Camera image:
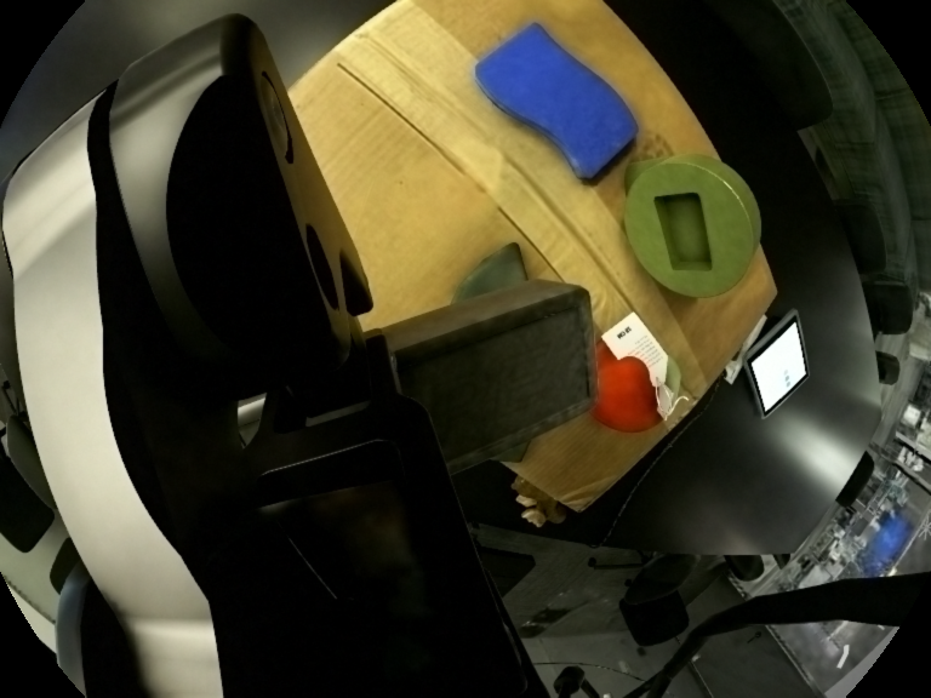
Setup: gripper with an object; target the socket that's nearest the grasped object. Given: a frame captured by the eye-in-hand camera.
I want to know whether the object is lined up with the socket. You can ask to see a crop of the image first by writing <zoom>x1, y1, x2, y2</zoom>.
<zoom>370, 110, 880, 620</zoom>
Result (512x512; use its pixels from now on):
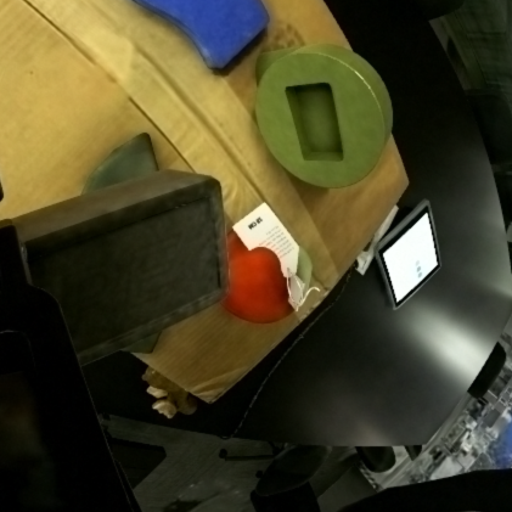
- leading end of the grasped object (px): x=205, y=230
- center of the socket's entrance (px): x=316, y=123
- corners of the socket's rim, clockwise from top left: x=283, y=87, x=329, y=81, x=346, y=161, x=302, y=160
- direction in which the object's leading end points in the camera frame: [0.91, -0.34, 0.26]
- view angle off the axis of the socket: 30 degrees
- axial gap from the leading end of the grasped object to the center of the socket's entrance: 124 mm
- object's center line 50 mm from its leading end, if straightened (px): x=111, y=310
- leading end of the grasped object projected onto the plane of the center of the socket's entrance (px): x=318, y=122

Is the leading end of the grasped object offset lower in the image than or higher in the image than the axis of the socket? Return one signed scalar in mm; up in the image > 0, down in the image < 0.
+2

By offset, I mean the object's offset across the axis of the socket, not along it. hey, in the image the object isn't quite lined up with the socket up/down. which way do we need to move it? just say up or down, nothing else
down

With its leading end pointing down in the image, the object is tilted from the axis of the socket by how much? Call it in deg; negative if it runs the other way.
+2

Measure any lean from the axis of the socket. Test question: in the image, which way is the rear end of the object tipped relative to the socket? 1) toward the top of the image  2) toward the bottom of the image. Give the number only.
1

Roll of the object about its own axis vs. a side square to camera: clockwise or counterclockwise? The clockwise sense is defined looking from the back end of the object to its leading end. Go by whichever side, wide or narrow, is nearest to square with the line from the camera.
clockwise
